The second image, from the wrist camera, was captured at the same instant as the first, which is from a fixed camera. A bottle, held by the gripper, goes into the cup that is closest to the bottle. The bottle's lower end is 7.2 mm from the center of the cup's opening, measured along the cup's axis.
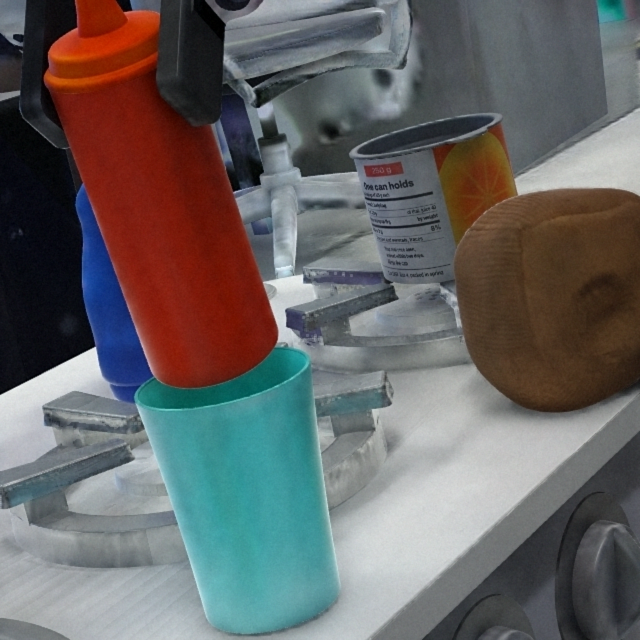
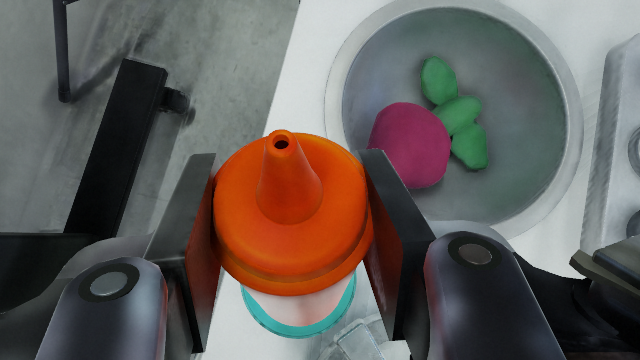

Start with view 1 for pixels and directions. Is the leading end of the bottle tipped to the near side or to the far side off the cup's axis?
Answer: Far side

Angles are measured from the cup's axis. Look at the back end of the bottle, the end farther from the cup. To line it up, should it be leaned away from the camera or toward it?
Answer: Away

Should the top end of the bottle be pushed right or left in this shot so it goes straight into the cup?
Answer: Right.

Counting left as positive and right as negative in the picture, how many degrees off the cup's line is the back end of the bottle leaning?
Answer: 6°
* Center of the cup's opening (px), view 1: [222, 376]
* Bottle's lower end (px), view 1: [215, 351]
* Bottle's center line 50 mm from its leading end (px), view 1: [158, 188]
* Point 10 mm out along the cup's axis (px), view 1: [214, 341]
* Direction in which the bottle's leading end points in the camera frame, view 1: [0.25, 0.83, 0.50]
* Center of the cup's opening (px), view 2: [298, 278]
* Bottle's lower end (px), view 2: [299, 279]
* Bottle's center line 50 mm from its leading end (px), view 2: [296, 248]
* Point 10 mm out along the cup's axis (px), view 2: [299, 280]
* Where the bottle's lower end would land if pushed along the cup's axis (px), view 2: [299, 277]
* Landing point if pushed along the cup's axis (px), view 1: [221, 376]
